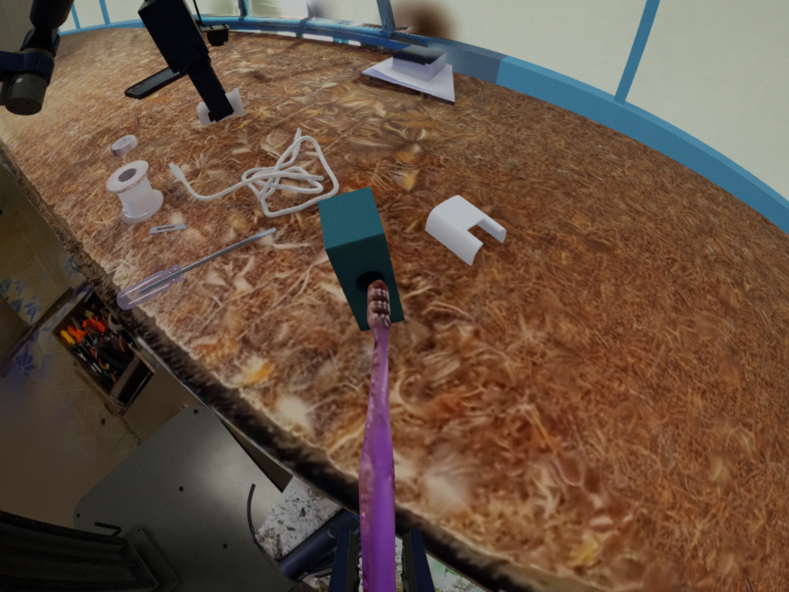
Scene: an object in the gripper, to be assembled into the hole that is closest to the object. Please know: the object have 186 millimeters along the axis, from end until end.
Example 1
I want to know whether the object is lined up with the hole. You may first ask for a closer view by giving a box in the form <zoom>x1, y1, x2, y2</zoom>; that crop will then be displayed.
<zoom>300, 240, 430, 370</zoom>
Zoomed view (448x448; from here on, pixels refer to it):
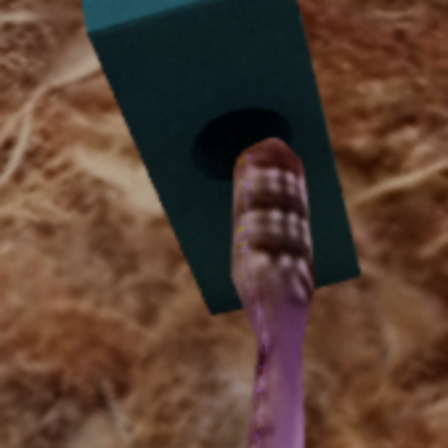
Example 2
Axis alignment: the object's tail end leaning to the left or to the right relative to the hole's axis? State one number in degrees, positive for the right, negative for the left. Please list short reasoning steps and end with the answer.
Leading end at [269, 152]
50 mm back along its center line: [269, 412]
If it were straight, that would be at [340, 420]
The difference has a component of 66.1 px to the left
At about 6.97 px/mm, that's 66.1 / 6.97 = 9.5 mm
Its tail end leans asin(9.5 / 50) = 11° that way, so its leading end points to the right
Final answer: -11
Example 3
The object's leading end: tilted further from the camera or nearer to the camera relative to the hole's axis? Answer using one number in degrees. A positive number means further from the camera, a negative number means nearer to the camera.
7
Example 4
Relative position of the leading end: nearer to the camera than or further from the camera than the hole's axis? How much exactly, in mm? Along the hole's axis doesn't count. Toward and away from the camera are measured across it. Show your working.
Leading end at [269, 152], hole at [240, 145]
Gap along the axis ≈ 4.3 mm
Pushed straight in, it lands at [264, 133]
Its miss has a component of 6.2 px nearer to the camera
Scale that way ≈ 3.62 px/mm
Offset = 6.2 / 3.62 = 1.7 mm
Final answer: 1.7 mm nearer
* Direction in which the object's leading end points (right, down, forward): [-0.03, -0.76, 0.65]
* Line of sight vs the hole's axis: 53°
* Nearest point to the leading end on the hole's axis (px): [244, 165]
